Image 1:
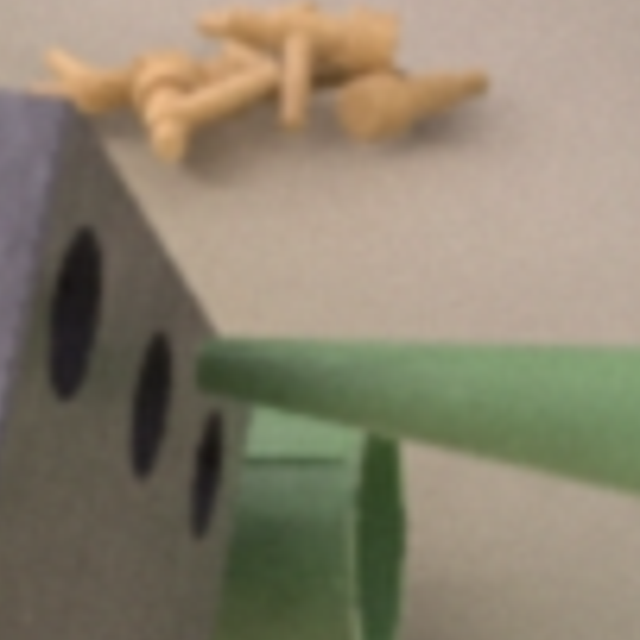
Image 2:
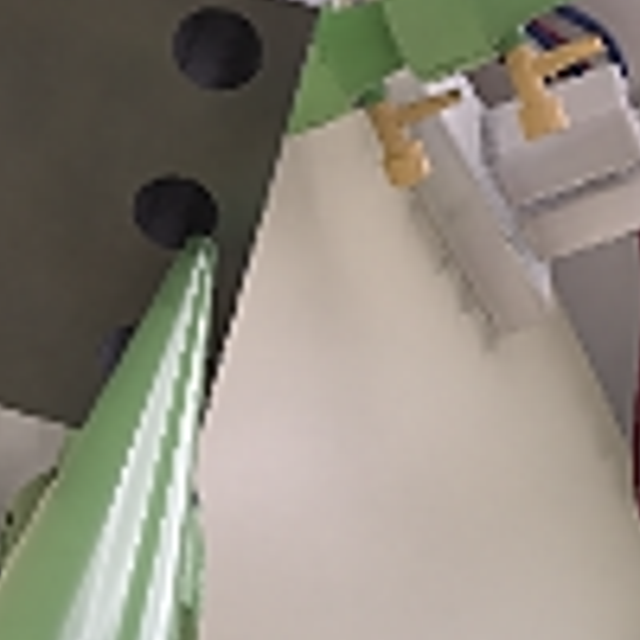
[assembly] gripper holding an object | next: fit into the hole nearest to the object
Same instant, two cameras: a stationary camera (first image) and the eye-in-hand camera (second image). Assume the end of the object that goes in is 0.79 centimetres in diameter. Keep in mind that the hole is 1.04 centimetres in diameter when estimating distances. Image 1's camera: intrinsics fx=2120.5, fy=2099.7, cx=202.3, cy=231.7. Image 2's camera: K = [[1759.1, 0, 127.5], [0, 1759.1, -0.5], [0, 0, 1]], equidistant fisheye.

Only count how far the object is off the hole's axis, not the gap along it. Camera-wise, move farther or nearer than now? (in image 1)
Nearer
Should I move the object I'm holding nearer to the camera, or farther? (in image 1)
I should move it nearer.
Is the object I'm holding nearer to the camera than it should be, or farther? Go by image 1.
It's farther than it should be.
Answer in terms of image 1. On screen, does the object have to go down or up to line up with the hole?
Down
